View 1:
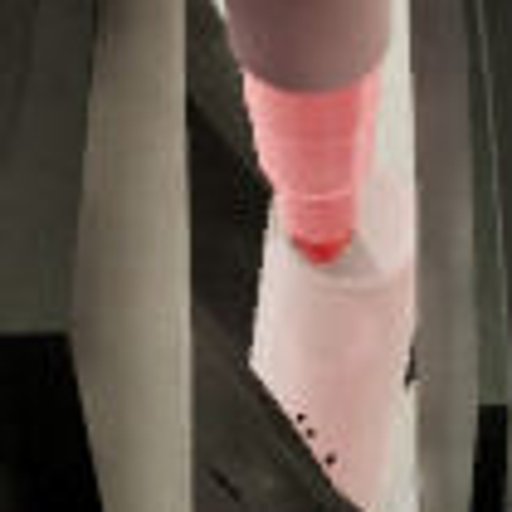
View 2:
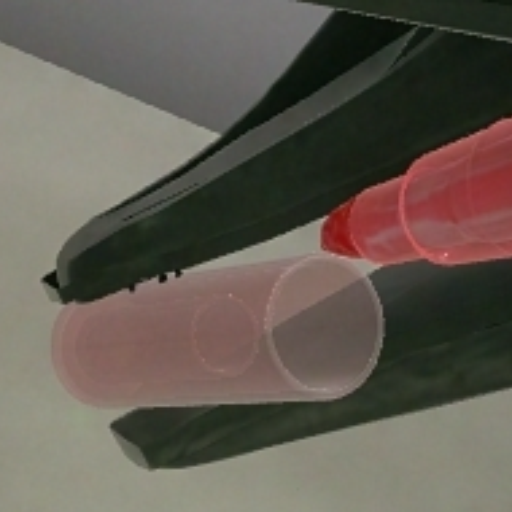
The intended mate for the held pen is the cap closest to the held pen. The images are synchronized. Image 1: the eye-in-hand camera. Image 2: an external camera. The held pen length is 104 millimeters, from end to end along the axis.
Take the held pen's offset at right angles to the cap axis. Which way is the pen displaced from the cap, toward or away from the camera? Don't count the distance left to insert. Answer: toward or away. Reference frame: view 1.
toward

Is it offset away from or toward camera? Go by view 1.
Toward

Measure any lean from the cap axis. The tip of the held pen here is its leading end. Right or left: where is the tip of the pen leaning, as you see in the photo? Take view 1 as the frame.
right

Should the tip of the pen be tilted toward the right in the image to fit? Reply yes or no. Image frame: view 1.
no

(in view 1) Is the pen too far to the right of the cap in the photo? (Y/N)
N

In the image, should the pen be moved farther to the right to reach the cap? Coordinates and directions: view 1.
Yes
